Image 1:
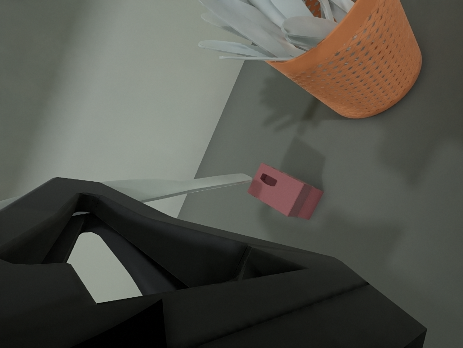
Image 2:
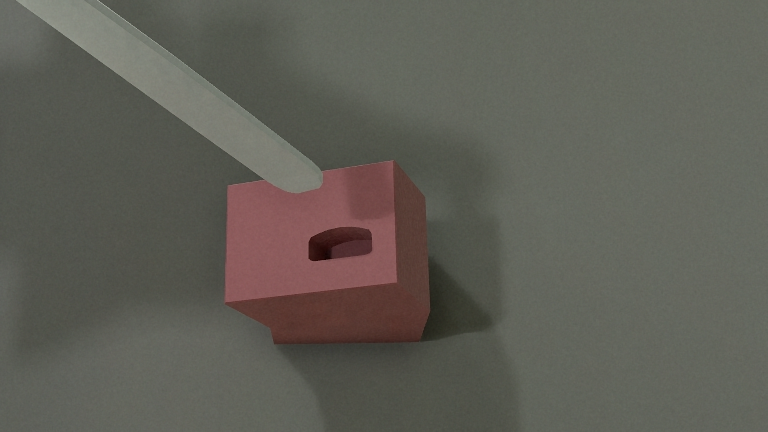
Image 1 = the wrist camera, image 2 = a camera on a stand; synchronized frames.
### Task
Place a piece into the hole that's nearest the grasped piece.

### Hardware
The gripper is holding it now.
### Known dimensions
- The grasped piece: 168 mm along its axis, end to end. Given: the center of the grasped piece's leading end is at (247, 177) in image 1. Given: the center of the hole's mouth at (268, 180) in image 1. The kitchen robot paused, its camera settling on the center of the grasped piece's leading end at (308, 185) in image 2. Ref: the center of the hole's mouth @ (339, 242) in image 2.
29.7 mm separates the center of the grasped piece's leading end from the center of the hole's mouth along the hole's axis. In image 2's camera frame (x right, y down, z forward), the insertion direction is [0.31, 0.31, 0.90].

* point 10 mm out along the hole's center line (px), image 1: (263, 178)
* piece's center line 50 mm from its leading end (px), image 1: (220, 181)
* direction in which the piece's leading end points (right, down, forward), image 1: [0.40, -0.04, 0.91]
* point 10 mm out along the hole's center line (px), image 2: (324, 229)
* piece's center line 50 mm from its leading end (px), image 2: (150, 69)
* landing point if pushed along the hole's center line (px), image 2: (355, 228)
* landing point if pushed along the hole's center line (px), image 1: (263, 181)
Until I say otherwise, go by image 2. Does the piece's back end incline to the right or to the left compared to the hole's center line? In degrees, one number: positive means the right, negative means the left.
-11
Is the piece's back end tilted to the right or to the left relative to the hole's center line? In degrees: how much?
left, 11 degrees
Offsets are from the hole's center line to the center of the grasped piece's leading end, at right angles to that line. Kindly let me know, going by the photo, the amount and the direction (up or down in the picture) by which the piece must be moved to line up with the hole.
Down, 3.1 mm
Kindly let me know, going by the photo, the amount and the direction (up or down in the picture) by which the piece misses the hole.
Up, 3.1 mm
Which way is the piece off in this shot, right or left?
It's off to the right.
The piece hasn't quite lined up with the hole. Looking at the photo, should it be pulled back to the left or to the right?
It should be pulled back to the left.
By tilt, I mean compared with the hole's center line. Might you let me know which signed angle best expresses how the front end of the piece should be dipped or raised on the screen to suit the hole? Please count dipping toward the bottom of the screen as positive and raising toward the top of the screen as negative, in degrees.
-6°
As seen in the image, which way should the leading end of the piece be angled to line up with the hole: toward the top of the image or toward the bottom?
top
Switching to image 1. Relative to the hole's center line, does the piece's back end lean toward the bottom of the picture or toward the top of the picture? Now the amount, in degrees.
down, 8 degrees
